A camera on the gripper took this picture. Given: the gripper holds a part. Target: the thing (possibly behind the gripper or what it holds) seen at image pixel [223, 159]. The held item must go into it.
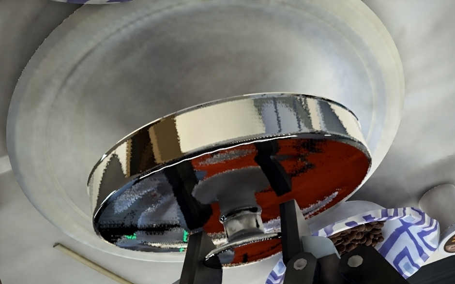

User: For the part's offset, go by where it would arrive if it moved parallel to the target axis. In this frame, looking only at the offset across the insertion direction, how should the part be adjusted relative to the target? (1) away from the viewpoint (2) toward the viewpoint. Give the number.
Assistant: 1
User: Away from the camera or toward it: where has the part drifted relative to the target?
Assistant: Toward it
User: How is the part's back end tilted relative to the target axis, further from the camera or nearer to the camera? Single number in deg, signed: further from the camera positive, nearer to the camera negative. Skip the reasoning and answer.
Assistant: 18
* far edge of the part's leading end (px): [242, 213]
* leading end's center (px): [230, 173]
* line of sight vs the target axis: 46°
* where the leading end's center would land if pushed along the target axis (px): [216, 124]
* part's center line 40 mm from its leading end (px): [250, 254]
